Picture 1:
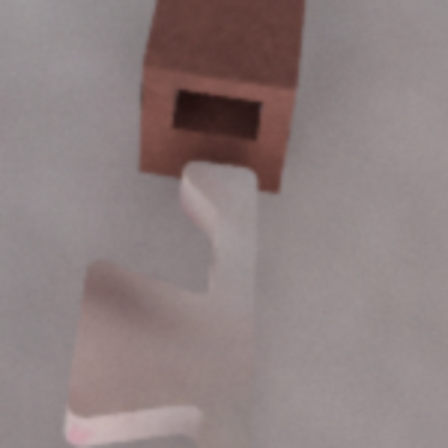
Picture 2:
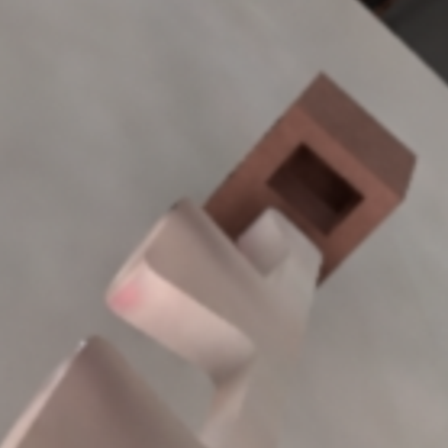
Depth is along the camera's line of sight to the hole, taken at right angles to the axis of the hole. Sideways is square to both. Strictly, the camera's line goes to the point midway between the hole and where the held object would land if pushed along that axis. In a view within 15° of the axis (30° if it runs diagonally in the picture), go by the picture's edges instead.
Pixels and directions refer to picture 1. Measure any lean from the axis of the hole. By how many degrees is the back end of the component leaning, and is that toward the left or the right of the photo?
4°, toward the right.
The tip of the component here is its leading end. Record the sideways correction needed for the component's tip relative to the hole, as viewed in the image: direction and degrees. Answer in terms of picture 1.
Right, 4°
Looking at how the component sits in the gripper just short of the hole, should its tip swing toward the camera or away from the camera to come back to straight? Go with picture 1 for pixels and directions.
Its tip should swing 3° toward the camera.
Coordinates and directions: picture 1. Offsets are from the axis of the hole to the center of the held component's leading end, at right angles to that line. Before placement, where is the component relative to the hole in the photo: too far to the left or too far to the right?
It's too far to the right.
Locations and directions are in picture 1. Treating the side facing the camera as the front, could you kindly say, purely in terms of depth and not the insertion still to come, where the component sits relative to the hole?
Behind it
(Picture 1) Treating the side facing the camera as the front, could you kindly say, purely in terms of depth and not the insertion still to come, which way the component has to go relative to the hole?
Toward the front
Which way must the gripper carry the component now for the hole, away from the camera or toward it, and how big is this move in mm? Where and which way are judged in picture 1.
Toward the camera, 9.6 mm.
